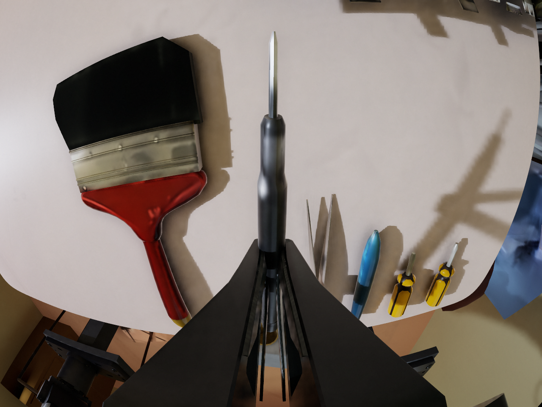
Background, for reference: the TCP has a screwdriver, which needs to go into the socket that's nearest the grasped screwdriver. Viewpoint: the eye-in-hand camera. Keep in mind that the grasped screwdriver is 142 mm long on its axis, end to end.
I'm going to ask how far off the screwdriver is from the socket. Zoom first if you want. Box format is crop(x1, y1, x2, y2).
crop(220, 280, 320, 380)
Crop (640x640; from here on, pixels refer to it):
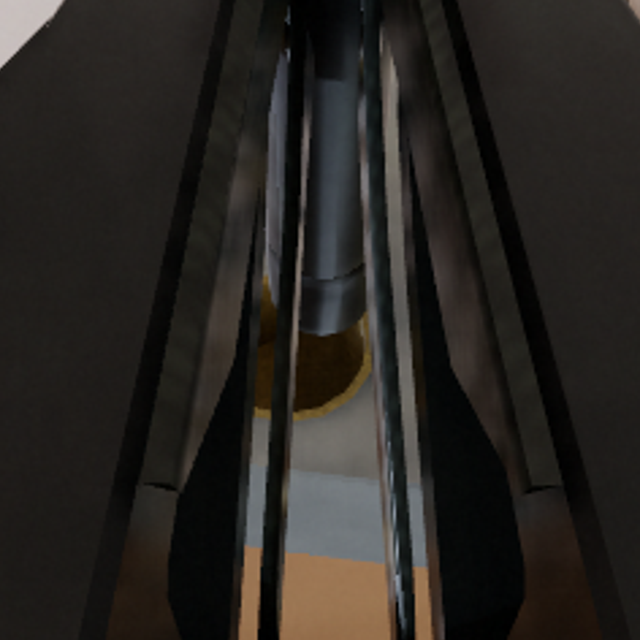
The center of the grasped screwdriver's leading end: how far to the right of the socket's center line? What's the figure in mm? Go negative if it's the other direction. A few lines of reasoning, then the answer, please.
Leading end at [322, 286], socket at [289, 344]
Gap along the axis ≈ 6.4 mm
Pushed straight in, it lands at [325, 323]
Its miss has a component of 38.3 px to the right
Scale that way ≈ 10.42 px/mm
Offset = 38.3 / 10.42 = 3.7 mm
Answer: +3.7
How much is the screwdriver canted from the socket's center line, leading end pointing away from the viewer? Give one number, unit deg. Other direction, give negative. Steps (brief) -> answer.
Leading end at [322, 286]
30 mm back along its center line: [323, 135]
If it were straight, that would be at [301, 72]
The difference has a component of 58.8 px toward the viewer
At about 9.01 px/mm, that's 58.8 / 9.01 = 6.5 mm
Its tail end leans asin(6.5 / 30) = 13° that way, so its leading end points away from the viewer
Answer: +13
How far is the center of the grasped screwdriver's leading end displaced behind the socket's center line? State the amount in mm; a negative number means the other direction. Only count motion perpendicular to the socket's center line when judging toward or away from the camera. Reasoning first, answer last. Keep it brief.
Leading end at [322, 286], socket at [289, 344]
Gap along the axis ≈ 6.4 mm
Pushed straight in, it lands at [325, 323]
Its miss has a component of 17.6 px away from the viewer
Scale that way ≈ 8.21 px/mm
Offset = 17.6 / 8.21 = 2.1 mm
Answer: +2.1
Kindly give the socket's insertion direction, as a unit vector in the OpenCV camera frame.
[0.05, 0.90, 0.43]
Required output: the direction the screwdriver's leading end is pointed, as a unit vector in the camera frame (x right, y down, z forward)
[-0.01, 0.79, 0.61]
